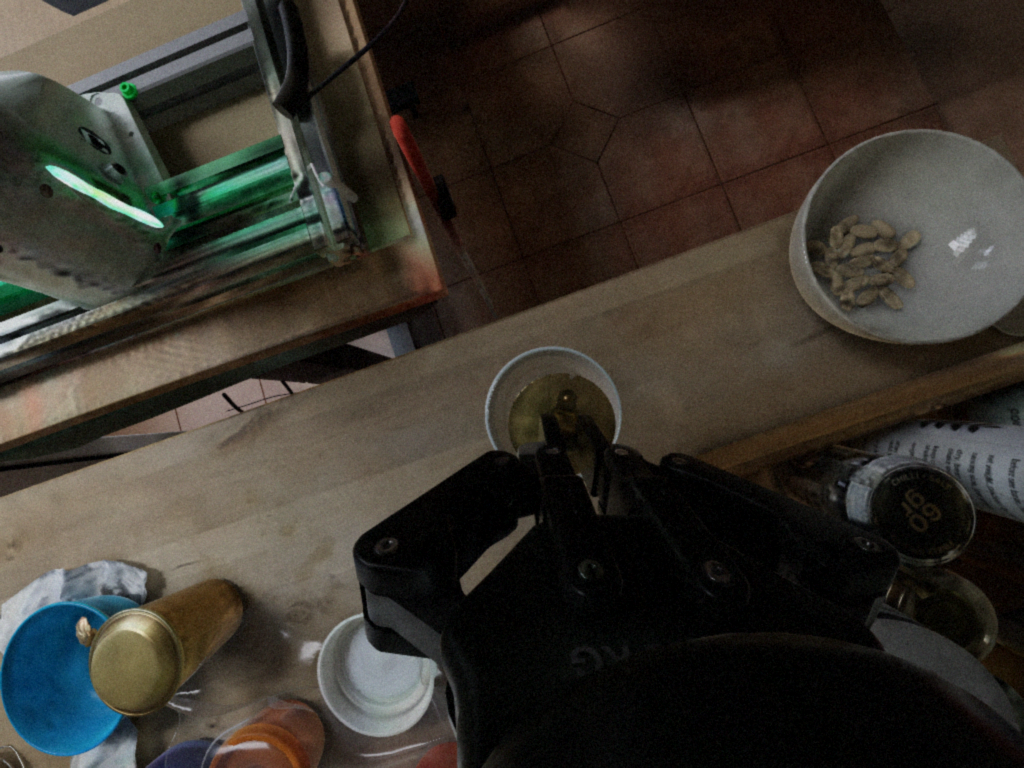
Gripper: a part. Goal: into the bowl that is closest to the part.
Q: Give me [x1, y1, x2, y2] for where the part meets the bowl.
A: [400, 310, 680, 590]
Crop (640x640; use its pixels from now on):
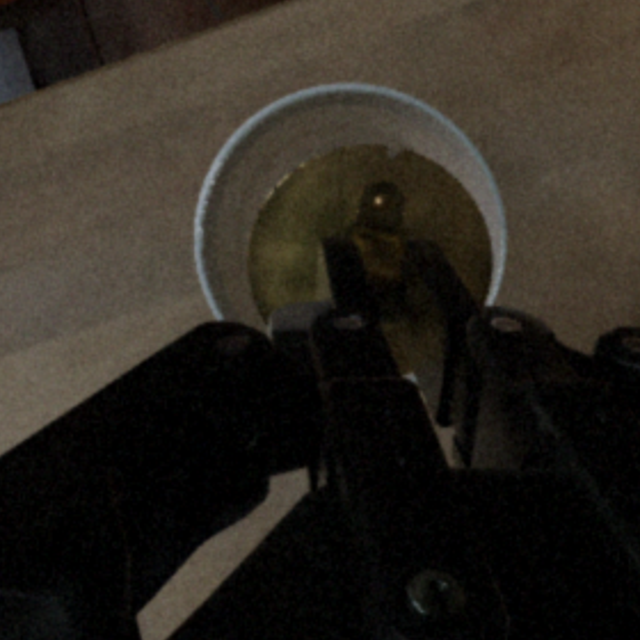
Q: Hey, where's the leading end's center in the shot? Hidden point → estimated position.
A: (368, 263)
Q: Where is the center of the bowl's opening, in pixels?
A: (349, 239)
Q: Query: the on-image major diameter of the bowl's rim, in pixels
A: 299 px
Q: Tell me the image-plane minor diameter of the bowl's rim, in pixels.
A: 293 px
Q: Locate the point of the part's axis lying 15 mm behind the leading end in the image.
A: (372, 281)
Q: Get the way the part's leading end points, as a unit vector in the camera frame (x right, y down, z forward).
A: [0.08, -0.15, 0.99]
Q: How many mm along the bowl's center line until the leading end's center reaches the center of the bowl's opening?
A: Can't tell exactly from nearly end-on: about 13 to 37 mm. A look from the side would help.
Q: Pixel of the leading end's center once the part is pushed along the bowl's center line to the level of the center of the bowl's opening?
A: (363, 257)
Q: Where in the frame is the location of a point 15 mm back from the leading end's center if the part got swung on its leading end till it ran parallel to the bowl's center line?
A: (371, 267)
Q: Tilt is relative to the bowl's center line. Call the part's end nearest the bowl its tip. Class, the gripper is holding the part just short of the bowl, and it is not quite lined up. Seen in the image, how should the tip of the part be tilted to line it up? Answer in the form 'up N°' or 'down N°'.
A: down 12°
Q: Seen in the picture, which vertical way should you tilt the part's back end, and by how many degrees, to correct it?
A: Up, 12°
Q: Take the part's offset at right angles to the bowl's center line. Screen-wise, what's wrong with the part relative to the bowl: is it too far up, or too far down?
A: It's too far down on the screen.
